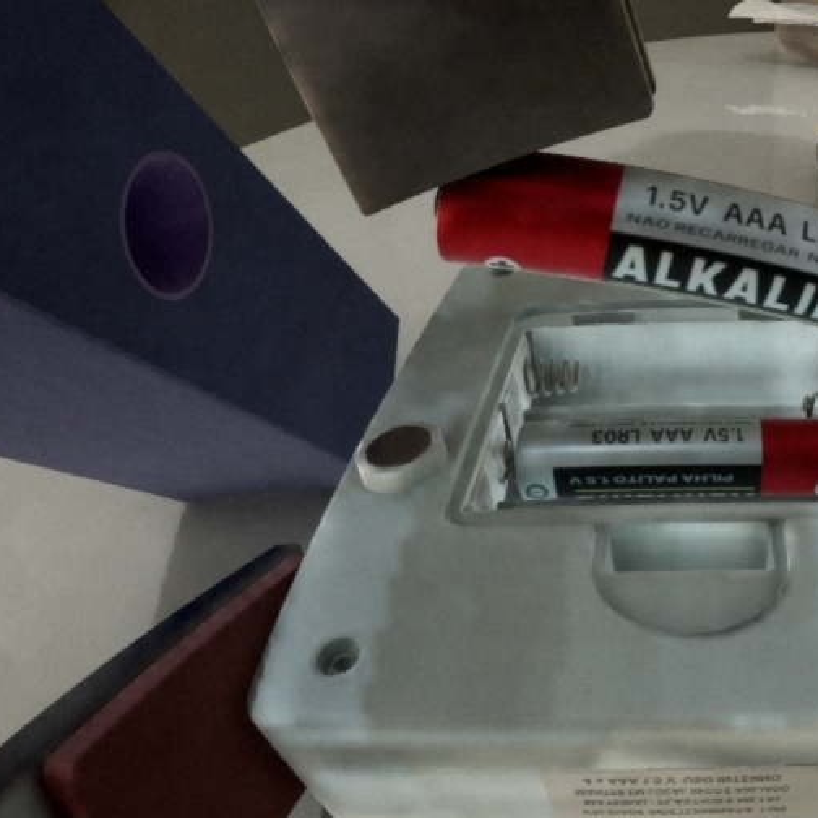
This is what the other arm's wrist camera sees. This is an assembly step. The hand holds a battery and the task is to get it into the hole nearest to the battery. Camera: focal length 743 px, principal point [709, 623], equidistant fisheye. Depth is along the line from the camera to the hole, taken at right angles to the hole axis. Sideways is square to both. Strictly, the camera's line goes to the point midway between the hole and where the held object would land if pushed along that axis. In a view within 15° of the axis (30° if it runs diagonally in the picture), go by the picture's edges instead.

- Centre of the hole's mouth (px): [169, 224]
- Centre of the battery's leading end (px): [438, 201]
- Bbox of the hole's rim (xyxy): [124, 156, 208, 293]
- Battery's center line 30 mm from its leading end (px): [794, 261]
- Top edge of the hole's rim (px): [160, 156]
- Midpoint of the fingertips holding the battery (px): [509, 133]
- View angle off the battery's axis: 76.4°
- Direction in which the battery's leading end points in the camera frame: [-0.97, -0.13, -0.21]
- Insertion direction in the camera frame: [-1.00, 0.02, -0.03]
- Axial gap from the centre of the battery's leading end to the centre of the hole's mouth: 32.9 mm
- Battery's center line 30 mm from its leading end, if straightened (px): [810, 183]
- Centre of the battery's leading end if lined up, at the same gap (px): [460, 158]
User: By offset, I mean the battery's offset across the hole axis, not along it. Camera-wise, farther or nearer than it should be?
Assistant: Nearer
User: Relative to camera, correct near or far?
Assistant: Far
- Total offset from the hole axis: 8.4 mm
